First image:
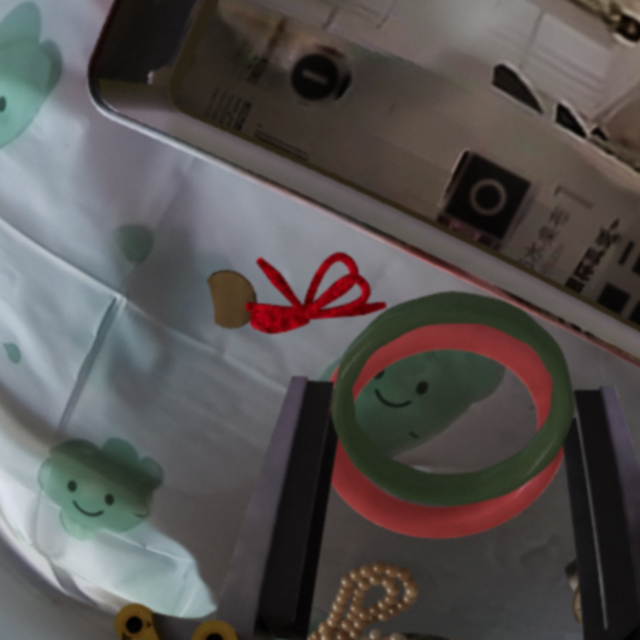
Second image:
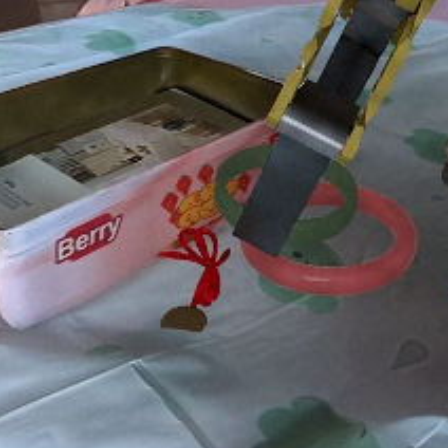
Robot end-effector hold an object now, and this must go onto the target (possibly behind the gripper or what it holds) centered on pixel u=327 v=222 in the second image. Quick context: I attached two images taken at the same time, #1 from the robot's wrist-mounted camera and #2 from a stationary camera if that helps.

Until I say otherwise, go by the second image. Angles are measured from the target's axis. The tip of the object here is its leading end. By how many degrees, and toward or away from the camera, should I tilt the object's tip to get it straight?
4 degrees, toward the camera.
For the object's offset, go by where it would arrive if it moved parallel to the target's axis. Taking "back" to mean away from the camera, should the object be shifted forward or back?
forward
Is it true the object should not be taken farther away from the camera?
Yes
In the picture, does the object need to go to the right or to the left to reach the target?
It needs to go to the right.
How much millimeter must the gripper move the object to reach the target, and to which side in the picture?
21.1 mm to the right
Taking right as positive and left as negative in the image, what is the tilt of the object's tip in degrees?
-6°
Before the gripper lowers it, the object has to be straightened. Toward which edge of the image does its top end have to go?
Left
